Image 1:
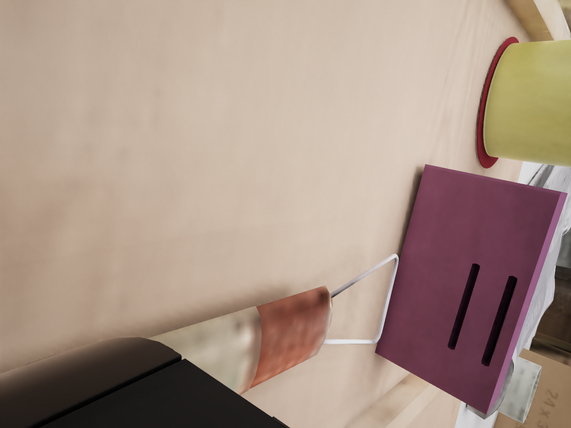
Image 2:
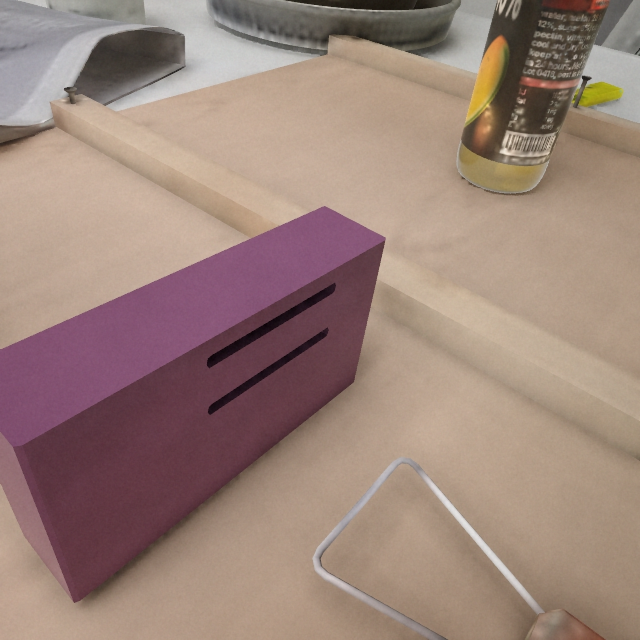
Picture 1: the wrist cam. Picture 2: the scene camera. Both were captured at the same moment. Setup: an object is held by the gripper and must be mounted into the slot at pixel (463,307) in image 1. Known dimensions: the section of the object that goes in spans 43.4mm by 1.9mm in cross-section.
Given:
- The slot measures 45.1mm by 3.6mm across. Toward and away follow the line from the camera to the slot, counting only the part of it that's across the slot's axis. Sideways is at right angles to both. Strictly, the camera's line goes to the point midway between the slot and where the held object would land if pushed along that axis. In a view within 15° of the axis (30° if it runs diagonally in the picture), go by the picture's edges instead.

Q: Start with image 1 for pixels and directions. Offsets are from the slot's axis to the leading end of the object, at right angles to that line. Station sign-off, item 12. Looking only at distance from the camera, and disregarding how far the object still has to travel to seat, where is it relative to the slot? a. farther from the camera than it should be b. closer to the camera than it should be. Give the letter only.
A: a

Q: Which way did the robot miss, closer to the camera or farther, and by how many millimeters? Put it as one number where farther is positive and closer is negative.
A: +14.6 mm

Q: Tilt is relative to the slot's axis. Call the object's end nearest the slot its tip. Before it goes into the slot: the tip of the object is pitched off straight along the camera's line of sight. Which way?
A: Toward the lens

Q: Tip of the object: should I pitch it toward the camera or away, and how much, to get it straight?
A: Away, 3°

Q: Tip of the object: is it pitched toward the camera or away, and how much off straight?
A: Toward, 3°

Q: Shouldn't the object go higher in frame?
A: No

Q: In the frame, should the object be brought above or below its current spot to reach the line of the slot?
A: Below

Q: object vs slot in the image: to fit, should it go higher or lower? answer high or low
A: low
